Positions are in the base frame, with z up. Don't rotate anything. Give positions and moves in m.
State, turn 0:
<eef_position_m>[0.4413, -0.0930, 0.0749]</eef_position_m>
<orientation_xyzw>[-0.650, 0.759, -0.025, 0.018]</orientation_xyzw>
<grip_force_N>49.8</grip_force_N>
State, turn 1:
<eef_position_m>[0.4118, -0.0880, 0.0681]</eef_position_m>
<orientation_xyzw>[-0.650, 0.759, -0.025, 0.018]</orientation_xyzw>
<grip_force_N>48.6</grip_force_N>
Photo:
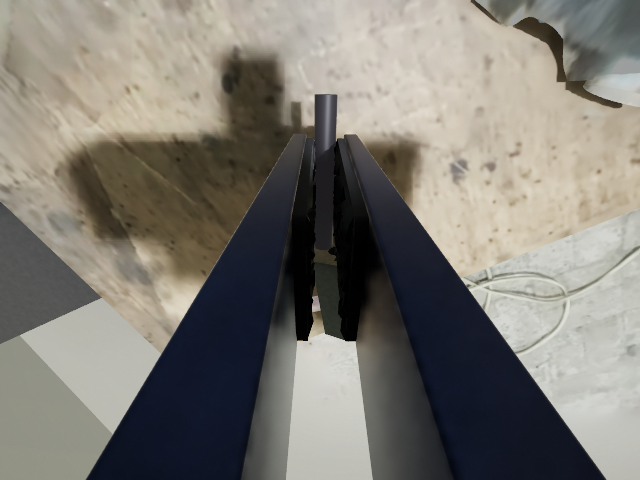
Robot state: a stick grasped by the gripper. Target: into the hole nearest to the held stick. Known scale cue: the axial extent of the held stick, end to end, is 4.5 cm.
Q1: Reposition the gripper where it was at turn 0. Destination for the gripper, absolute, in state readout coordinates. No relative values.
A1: [0.4413, -0.0930, 0.0749]
